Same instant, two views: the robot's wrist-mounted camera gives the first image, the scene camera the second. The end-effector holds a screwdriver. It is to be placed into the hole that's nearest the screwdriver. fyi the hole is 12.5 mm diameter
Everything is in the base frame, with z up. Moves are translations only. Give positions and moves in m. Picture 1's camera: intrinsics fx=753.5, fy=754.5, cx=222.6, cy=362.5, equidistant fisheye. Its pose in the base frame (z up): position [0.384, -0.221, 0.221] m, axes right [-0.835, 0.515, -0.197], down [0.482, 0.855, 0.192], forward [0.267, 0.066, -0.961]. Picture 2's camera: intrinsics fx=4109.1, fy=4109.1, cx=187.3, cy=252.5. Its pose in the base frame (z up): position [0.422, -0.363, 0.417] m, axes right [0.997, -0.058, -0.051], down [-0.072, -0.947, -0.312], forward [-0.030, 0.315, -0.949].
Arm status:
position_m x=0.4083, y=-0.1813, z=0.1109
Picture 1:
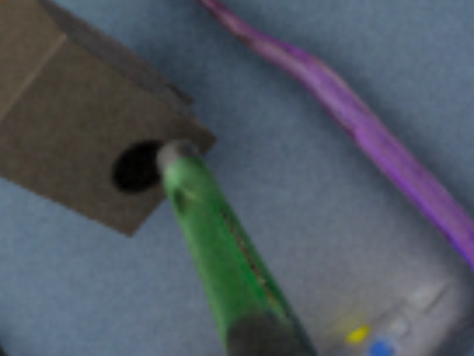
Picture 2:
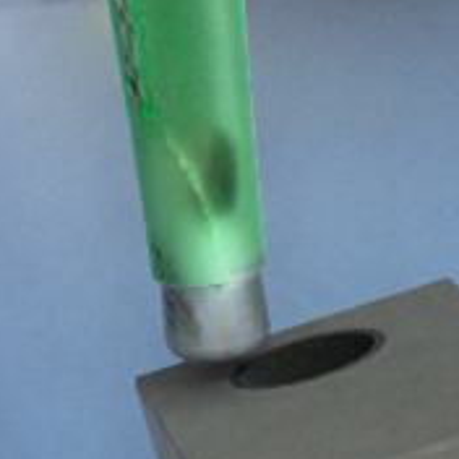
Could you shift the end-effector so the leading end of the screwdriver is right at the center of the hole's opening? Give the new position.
x=0.4162, y=-0.1827, z=0.1113
